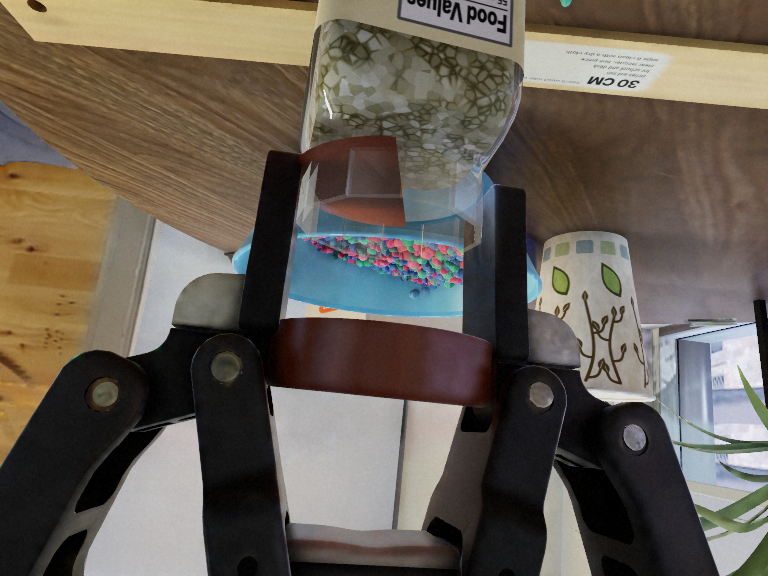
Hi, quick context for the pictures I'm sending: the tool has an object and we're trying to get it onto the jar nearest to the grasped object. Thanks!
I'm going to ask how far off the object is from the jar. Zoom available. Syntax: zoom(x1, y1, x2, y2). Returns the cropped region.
zoom(210, 40, 580, 410)
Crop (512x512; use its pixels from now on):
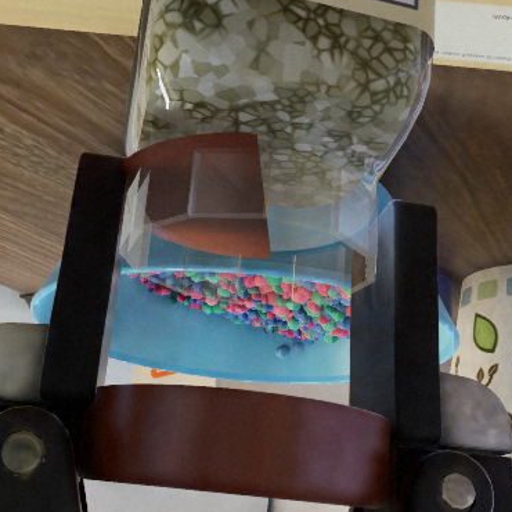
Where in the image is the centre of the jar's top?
(248, 266)
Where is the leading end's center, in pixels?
(236, 409)
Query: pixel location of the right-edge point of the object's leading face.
(387, 424)
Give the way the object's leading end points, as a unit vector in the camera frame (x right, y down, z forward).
[0.09, -0.97, 0.21]
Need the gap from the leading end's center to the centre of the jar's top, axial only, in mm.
21.3 mm
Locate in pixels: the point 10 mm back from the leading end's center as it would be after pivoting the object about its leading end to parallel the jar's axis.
(231, 478)
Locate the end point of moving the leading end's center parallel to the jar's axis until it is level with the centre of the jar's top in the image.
(248, 274)
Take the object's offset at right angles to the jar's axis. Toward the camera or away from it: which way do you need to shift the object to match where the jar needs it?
Toward
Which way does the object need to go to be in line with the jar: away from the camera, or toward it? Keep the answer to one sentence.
It needs to go toward the camera.
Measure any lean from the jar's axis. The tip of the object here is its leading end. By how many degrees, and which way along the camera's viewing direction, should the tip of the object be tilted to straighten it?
2° away from the camera
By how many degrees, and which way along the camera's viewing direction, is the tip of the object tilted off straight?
2° toward the camera
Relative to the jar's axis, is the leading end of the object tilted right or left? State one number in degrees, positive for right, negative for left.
+1
